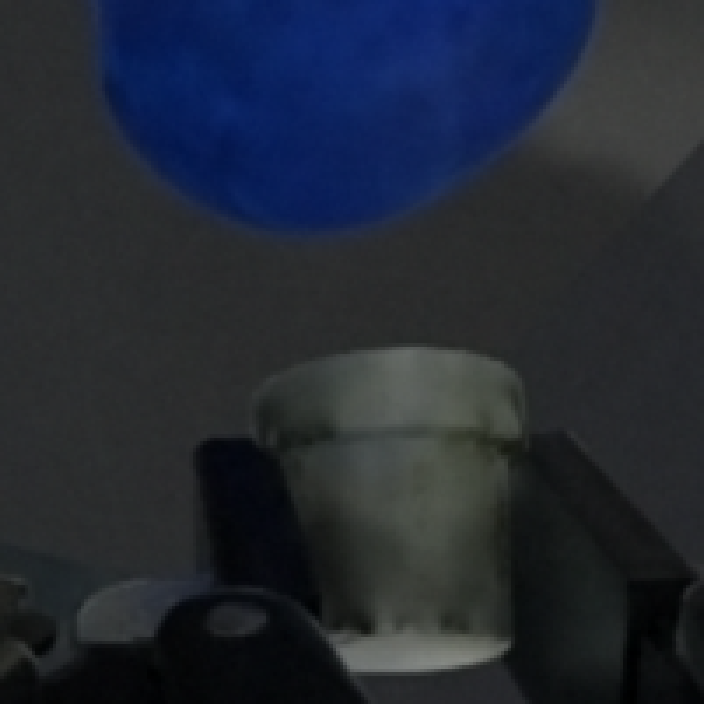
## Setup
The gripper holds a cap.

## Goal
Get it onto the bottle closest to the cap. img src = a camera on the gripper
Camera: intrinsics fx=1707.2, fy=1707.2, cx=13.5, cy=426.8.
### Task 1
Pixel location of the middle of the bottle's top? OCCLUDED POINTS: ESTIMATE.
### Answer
x=376, y=160
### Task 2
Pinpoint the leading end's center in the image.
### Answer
x=383, y=395
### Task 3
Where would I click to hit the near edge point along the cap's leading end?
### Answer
x=373, y=347
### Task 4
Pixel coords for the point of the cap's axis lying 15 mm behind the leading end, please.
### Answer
x=395, y=548
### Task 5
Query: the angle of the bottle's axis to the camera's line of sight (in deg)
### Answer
44
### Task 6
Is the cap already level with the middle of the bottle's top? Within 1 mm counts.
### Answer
no
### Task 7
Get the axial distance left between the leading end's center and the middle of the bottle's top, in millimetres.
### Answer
27.0
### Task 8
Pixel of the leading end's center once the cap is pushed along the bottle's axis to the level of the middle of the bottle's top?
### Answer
x=358, y=197
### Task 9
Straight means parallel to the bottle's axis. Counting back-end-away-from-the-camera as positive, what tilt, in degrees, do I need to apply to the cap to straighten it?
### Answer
-19 degrees
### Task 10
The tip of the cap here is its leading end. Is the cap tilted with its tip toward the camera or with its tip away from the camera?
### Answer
It's tilted 19° with its tip toward the camera.
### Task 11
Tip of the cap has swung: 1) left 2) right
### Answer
2
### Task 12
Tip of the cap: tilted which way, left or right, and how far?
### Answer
3° to the right
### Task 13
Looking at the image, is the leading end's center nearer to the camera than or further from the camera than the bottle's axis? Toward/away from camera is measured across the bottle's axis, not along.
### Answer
further
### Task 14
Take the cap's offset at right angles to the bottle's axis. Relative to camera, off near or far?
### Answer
Far
